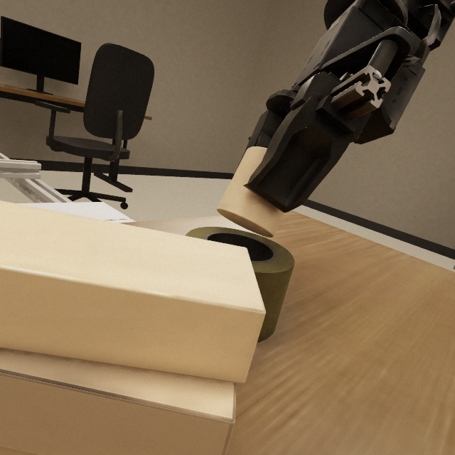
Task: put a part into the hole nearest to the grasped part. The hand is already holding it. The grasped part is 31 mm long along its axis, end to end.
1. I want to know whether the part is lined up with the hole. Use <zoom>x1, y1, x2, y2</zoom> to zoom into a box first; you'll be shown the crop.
<zoom>180, 160, 320, 300</zoom>
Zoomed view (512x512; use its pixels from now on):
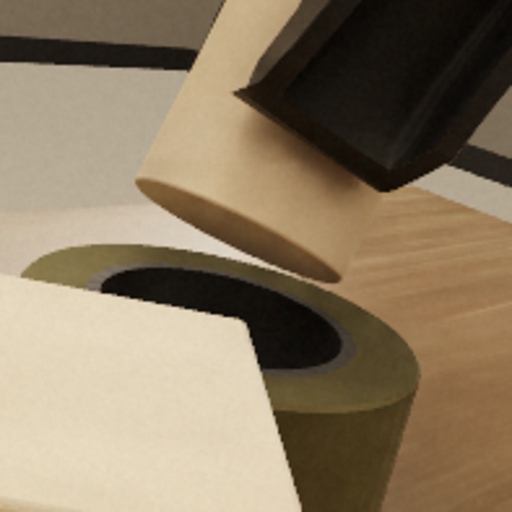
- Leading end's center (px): (236, 233)
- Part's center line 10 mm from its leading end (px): (271, 161)
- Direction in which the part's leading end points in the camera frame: [-0.44, 0.89, -0.10]
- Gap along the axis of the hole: 12.0 mm
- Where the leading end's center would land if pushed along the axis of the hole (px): (214, 323)

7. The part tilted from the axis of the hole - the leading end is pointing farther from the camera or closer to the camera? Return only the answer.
Closer

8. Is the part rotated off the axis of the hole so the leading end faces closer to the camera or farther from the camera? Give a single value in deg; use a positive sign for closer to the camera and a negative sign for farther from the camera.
23

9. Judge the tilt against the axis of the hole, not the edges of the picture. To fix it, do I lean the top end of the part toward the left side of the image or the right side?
Left side

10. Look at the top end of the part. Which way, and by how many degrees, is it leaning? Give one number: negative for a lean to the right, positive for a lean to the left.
-12°

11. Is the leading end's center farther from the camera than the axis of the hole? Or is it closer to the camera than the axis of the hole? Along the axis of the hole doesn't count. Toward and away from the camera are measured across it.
Closer

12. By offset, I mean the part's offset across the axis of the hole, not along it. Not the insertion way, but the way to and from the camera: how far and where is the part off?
4.1 mm too close to the camera
